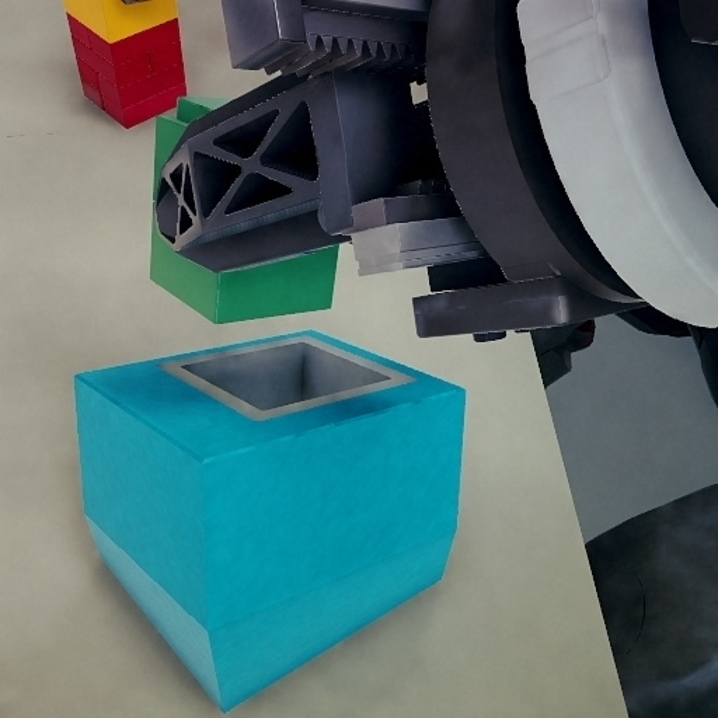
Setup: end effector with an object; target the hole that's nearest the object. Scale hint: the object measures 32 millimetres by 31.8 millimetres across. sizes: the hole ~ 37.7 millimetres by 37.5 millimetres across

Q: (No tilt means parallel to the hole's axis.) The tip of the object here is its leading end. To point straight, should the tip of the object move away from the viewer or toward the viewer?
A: toward
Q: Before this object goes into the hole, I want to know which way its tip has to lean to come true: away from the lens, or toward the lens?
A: Toward the lens
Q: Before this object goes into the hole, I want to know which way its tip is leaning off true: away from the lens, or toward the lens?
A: Away from the lens
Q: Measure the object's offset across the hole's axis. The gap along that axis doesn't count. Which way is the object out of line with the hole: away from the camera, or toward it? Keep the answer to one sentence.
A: It is out of line away from the camera.
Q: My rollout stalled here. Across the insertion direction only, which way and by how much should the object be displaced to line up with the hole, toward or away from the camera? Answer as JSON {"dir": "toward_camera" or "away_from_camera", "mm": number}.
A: {"dir": "toward_camera", "mm": 2.0}
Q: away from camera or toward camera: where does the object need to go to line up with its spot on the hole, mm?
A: toward camera, 2.0 mm
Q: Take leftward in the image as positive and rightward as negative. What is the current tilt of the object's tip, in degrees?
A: 6°
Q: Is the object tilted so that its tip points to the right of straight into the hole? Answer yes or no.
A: no
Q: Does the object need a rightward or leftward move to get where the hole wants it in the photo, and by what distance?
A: Rightward, 10.7 mm
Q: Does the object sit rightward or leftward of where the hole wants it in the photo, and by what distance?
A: Leftward, 10.7 mm
